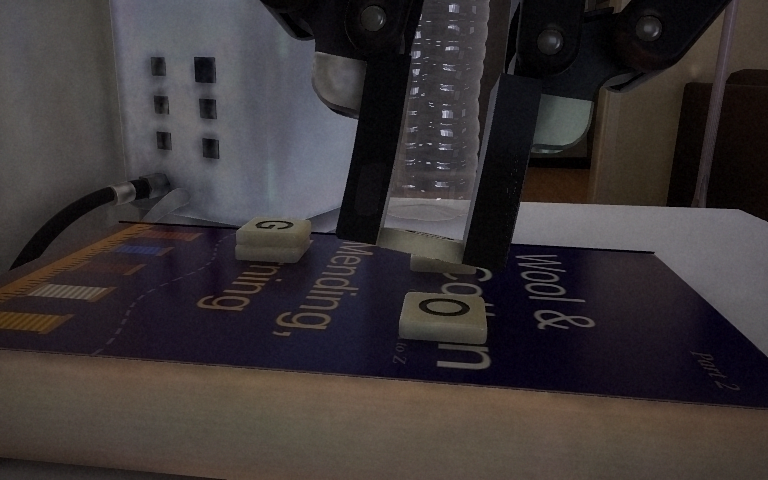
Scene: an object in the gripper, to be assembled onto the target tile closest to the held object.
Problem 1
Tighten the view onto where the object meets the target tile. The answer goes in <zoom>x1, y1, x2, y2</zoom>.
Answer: <zoom>280, 200, 530, 450</zoom>
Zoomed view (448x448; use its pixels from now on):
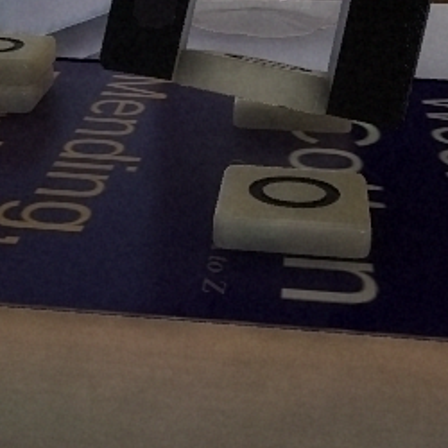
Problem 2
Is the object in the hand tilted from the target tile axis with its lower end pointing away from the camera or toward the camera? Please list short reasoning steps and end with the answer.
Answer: If it were straight, the object would be seen about 73° from end-on
It's seen about 86° from end-on
Its tail end leans 86 - 73 = 13° away from the camera, so its lower end points toward the camera
=> toward
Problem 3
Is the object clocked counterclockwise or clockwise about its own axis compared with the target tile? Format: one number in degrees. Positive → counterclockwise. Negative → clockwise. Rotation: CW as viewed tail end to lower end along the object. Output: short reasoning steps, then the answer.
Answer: Across its lower end, its midline runs from (190,81) to (335,112)
Matched to the target tile, that would run from (187,82) to (336,111)
So it's rolled about 12° clockwise
=> -12
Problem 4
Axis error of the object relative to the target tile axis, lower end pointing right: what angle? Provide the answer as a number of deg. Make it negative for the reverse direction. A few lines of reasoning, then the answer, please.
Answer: Lower end at (261,96)
10 mm back along its center line: (276,19)
If it were straight, that would be at (265,19)
The difference has a component of 11.2 px right
At about 7.98 px/mm, that's 11.2 / 7.98 = 1.4 mm
Its tail end leans asin(1.4 / 10) = 8° that way, so its lower end points left
=> -8
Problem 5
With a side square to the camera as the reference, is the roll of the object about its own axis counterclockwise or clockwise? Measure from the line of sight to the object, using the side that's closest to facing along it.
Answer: clockwise
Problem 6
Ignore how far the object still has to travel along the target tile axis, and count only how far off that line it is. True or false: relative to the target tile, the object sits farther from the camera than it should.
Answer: True
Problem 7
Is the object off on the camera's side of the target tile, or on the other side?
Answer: the other side
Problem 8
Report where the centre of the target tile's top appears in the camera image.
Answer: (293,191)
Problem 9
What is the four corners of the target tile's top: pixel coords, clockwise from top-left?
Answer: (224,161), (366,170), (373,227), (211,215)
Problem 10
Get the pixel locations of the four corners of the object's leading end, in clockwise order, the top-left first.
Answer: (167,82), (211,80), (347,109), (321,115)
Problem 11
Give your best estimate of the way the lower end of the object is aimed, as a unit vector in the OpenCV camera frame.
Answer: [-0.19, 0.98, 0.06]
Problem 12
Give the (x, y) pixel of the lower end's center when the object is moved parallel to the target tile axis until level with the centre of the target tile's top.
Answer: (257,185)
